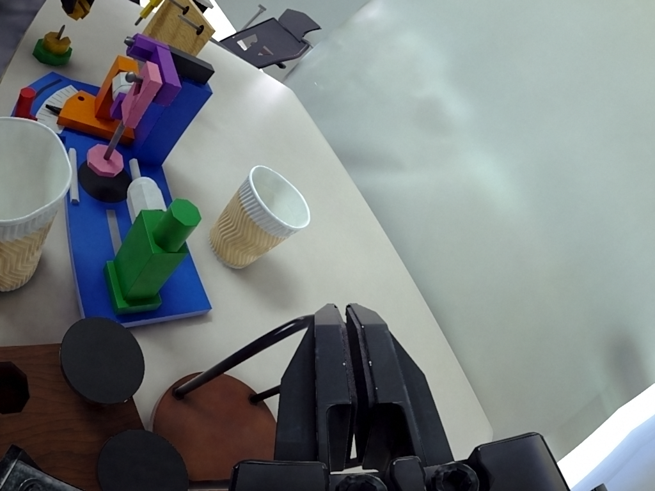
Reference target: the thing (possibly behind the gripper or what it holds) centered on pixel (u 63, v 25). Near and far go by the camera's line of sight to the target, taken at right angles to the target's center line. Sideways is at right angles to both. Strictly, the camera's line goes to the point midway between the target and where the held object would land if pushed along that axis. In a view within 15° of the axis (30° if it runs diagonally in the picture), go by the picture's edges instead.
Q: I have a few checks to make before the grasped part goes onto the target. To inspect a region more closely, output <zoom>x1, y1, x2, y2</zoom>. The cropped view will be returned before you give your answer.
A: <zoom>20, 0, 120, 100</zoom>
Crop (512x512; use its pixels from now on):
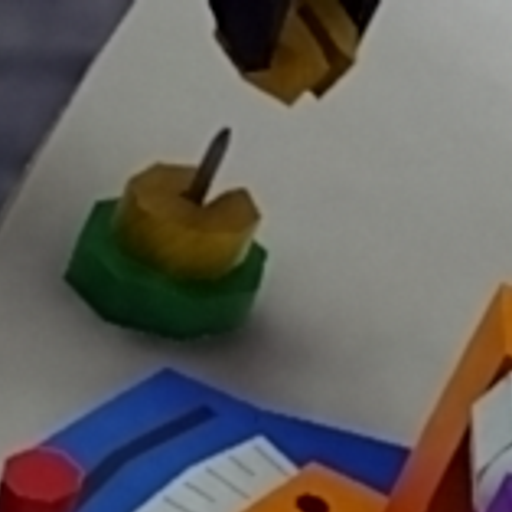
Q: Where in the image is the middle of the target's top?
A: (225, 132)
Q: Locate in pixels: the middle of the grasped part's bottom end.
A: (268, 51)
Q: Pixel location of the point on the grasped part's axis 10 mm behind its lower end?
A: (296, 21)
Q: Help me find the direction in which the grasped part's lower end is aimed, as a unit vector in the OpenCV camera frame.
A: [-0.90, 0.40, 0.19]
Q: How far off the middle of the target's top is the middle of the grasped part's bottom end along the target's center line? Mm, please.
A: 23.5 mm
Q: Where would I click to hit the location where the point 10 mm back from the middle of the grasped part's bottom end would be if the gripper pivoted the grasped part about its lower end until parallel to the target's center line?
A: (287, 13)
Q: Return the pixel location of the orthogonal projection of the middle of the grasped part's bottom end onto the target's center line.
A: (267, 45)
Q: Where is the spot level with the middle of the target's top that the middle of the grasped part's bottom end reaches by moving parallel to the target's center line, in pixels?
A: (226, 138)
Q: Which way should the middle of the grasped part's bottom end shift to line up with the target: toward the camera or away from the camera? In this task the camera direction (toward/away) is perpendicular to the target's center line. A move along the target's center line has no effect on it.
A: away
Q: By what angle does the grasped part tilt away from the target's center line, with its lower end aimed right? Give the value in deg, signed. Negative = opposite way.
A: -18
